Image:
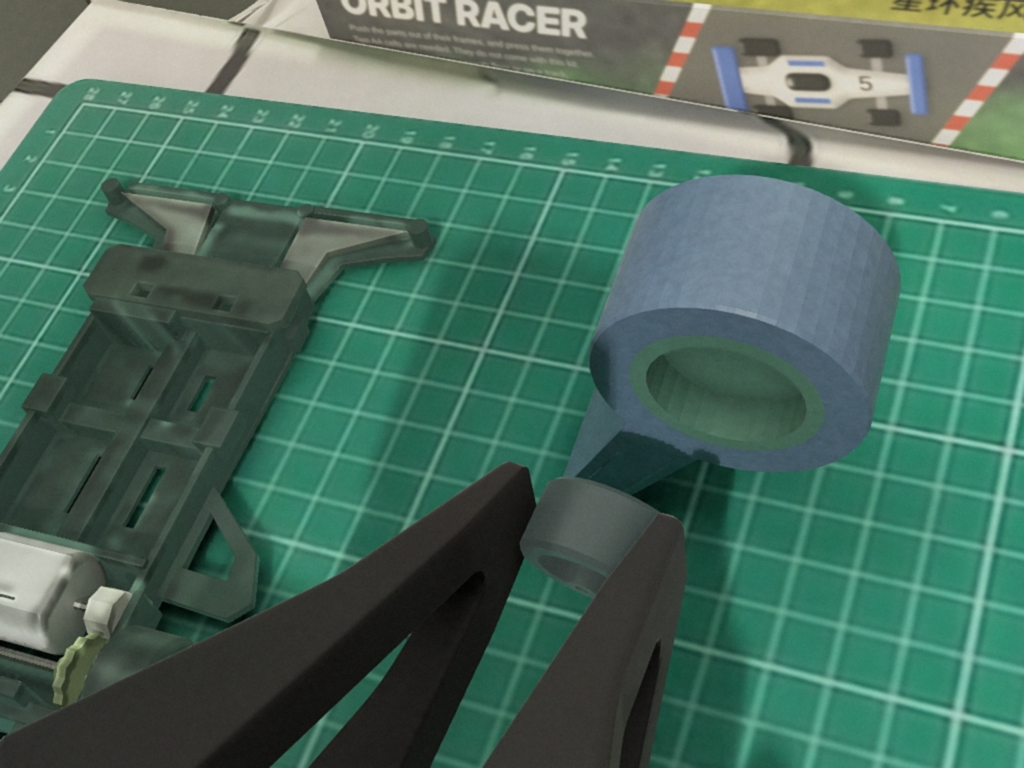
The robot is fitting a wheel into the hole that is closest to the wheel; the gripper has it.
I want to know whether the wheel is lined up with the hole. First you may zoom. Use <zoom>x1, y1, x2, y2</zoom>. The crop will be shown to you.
<zoom>460, 210, 890, 640</zoom>
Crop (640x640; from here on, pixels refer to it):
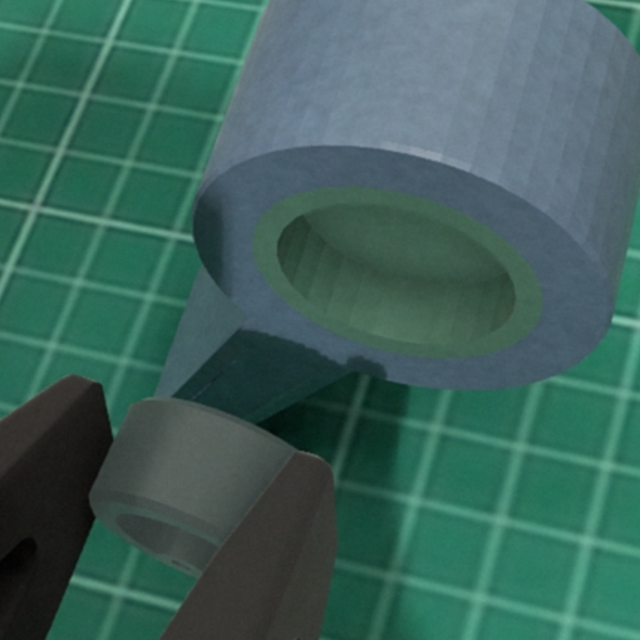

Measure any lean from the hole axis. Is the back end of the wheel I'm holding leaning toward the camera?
No.

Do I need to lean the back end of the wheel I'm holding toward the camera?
Yes.

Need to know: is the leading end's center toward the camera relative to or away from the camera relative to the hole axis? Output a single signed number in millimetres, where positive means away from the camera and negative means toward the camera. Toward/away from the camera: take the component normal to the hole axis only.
4.1

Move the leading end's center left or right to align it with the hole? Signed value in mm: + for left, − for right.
-10.0
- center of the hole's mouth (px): (394, 276)
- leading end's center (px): (232, 447)
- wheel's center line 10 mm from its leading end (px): (191, 541)
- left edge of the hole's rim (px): (277, 241)
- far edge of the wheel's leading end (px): (228, 476)
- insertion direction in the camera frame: [0.32, -0.81, 0.49]
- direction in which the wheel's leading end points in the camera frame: [0.41, -0.85, 0.32]
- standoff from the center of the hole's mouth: 21.1 mm
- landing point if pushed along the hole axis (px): (290, 268)
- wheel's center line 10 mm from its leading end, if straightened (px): (202, 539)
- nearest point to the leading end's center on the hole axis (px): (340, 461)
